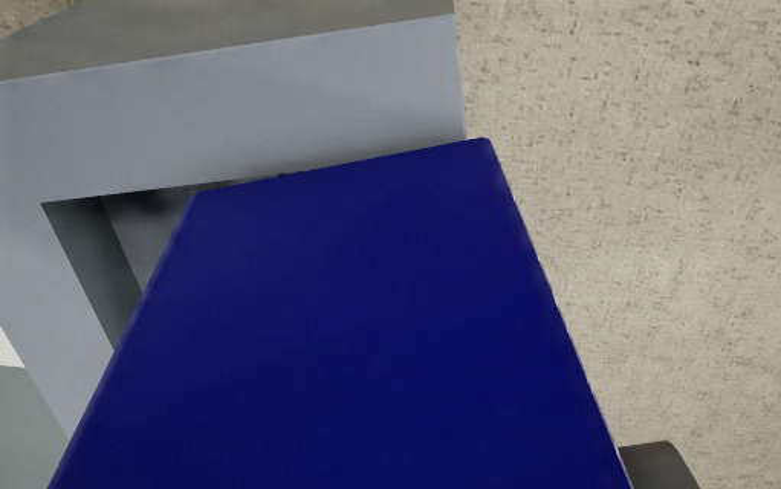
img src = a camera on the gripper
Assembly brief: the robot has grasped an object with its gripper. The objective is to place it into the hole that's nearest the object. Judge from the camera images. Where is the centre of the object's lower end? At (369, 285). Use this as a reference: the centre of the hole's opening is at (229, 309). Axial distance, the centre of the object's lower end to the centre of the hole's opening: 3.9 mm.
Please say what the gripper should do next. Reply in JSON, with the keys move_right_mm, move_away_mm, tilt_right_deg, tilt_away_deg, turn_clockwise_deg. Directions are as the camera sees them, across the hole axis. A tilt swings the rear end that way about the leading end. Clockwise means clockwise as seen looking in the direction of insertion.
{"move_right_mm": -21.2, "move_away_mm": 16.2, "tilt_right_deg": -5, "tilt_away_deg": 1, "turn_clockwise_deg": 2}

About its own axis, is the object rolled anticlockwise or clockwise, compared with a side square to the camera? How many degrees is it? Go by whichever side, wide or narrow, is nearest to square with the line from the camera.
11.9° anticlockwise

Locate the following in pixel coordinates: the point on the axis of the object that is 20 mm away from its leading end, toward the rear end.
(369, 372)

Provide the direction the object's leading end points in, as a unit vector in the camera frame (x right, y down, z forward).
[-0.03, -0.54, 0.84]

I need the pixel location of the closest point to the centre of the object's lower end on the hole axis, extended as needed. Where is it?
(223, 323)

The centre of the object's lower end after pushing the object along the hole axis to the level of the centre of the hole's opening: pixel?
(371, 271)

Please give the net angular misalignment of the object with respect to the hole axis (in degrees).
4.9
